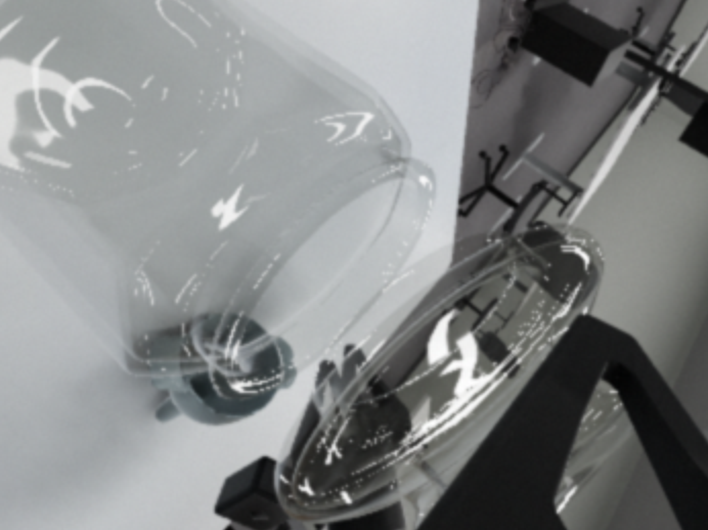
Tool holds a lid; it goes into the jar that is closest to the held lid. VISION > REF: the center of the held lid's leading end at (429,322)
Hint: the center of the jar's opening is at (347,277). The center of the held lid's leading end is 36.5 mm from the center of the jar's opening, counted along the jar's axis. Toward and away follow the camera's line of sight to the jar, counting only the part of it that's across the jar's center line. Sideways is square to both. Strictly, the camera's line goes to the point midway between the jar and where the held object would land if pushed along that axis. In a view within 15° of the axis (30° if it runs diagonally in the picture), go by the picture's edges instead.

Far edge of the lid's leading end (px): (453,352)
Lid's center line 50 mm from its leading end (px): (553,490)
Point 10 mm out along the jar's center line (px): (368,295)
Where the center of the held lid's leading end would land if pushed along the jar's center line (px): (338,246)
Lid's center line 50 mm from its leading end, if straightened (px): (579,448)
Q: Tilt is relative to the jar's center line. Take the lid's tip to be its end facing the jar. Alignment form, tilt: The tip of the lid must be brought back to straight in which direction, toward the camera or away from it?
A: The tip must be brought back 13° toward the camera.
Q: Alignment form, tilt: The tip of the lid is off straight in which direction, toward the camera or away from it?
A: The tip is off straight by 13° away from the camera.
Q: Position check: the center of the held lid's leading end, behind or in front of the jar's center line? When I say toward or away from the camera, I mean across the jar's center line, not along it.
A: In front
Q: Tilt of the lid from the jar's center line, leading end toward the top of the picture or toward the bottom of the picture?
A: Up
